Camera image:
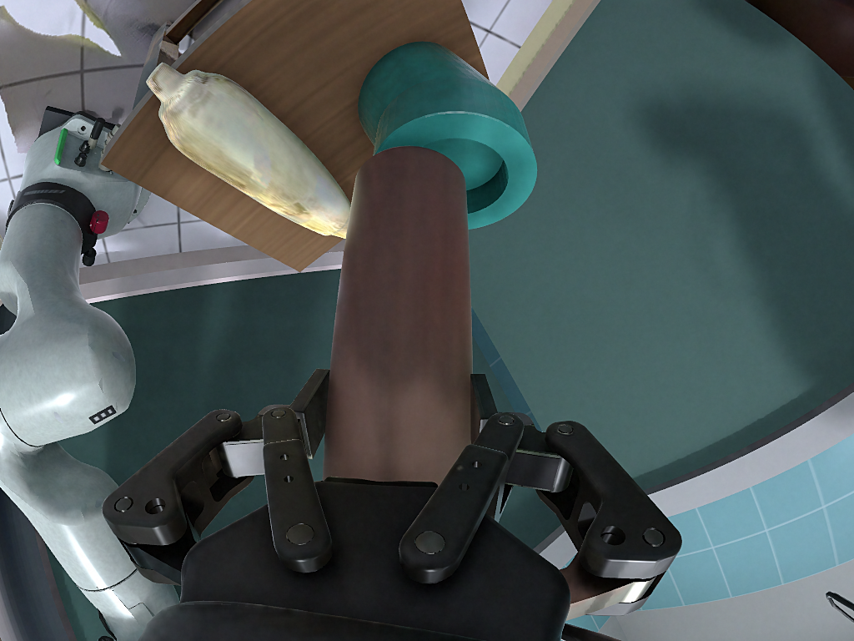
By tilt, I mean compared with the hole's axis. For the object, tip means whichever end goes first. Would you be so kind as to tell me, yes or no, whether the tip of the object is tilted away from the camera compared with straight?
No

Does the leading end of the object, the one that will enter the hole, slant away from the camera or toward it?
toward

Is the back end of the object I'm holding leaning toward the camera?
No.

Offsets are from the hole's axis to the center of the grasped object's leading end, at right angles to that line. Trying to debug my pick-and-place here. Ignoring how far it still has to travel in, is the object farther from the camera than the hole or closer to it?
Closer

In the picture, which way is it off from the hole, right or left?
left
